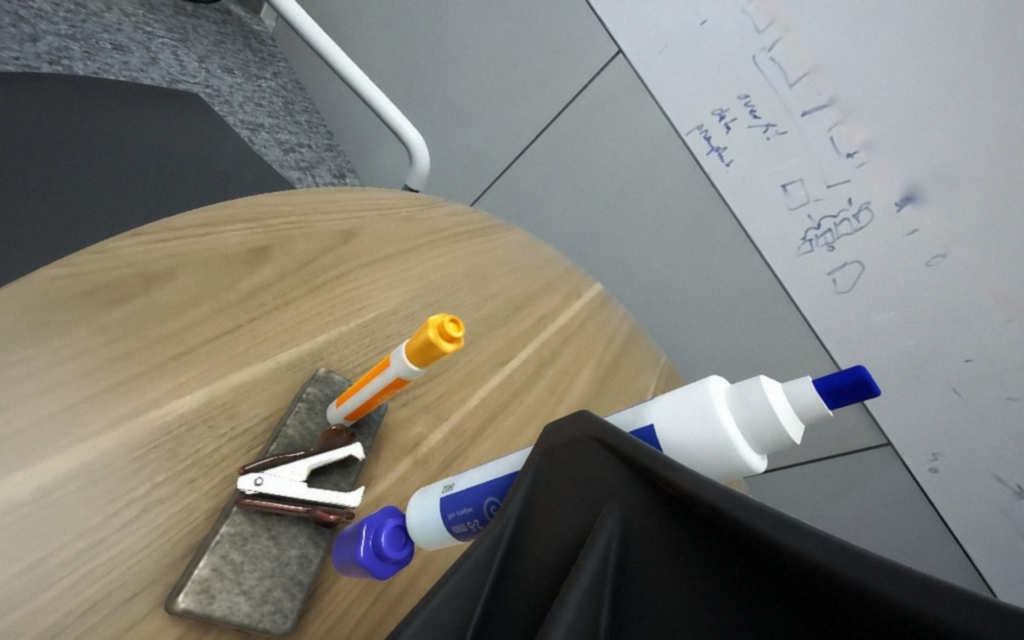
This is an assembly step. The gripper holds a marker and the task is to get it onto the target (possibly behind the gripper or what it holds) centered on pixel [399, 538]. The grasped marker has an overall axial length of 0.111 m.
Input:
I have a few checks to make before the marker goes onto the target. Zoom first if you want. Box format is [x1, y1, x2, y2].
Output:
[350, 390, 560, 600]
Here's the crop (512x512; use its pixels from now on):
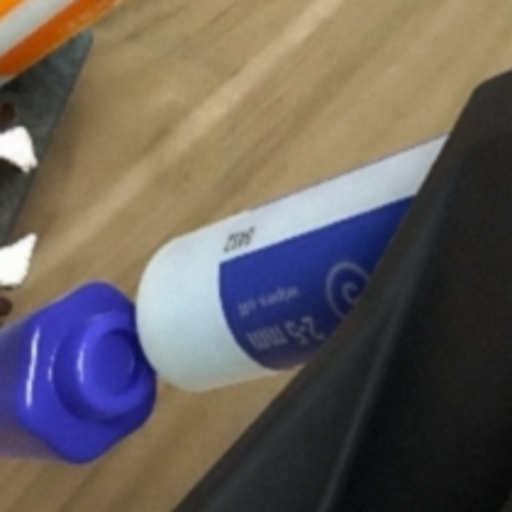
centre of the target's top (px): (119, 360)
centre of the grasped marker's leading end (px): (196, 310)
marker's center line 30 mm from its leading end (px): (363, 258)
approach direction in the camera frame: [-0.66, 0.46, 0.59]
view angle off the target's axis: 29°
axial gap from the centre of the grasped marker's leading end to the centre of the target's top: 4 mm
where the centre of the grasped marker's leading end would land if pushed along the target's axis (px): (180, 315)
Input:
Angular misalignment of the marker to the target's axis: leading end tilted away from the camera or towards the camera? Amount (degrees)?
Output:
towards, 4°
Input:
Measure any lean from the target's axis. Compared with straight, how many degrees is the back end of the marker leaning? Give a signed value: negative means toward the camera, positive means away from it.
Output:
+4°
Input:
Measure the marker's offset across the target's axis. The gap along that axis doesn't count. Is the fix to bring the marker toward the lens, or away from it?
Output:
Toward the lens, 9 mm.
